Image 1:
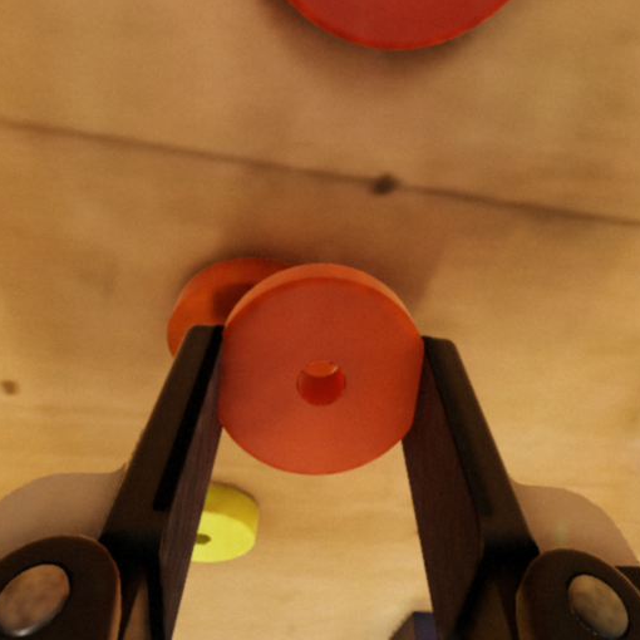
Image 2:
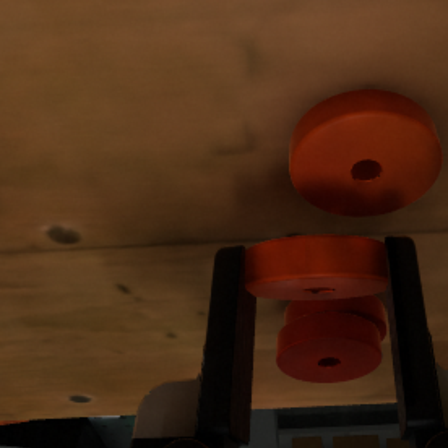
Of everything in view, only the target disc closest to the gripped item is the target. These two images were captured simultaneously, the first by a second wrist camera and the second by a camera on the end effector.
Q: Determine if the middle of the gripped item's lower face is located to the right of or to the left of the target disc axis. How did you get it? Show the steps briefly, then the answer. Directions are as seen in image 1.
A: Leading end at [320, 357], target disc at [254, 350]
Gap along the axis ≈ 12.6 mm
Pushed straight on, it lands at [323, 309]
Its miss has a component of 62.6 px to the right
Scale that way ≈ 4.76 px/mm
Offset = 62.6 / 4.76 = 13.2 mm
=> Right
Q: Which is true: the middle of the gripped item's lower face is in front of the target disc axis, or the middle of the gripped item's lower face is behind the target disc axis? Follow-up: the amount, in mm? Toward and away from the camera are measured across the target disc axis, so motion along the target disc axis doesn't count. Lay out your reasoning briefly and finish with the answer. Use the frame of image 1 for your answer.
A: Image 1: leading end at [320, 357], target disc at [254, 350]
Image 2: leading end at [317, 251], target disc at [366, 171]
Let g be the gap along the axis, d the offset away from image 1's camera, and s the offset to the right in image 1
s ≈ 13.2 mm
In image 1 it looks -0.7 mm out along the axis: 0.75 g + 0.65 d - 0.05 s = -0.7
In image 2 it looks 18.1 mm out along the axis: 0.74 g - 0.67 d - 0.08 s = 18.1
Solving: g = 12.6 mm, d = -14.6 mm
=> In front, 14.6 mm
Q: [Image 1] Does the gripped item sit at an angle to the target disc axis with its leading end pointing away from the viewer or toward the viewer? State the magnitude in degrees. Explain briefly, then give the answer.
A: If it were straight, the gripped item would be seen about 49° from end-on
It's seen about 27° from end-on
Its back end leans 49 - 27 = 22° toward the viewer, so its leading end points away from the viewer
=> Away, 22°
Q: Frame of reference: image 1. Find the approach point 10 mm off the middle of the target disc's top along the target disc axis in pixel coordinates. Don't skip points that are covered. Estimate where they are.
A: [246, 388]
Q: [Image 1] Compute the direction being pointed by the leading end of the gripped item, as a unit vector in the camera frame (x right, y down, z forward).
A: [-0.09, -0.23, 0.97]
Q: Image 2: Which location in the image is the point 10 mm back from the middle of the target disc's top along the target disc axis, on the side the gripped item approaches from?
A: [370, 202]
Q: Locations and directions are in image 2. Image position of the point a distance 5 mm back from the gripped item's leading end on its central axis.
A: [317, 272]
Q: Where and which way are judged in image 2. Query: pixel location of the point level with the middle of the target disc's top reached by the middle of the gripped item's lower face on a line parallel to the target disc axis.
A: [315, 211]
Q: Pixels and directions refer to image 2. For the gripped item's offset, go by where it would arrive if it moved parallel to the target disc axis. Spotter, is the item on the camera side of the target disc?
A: No
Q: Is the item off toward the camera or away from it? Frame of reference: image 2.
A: away
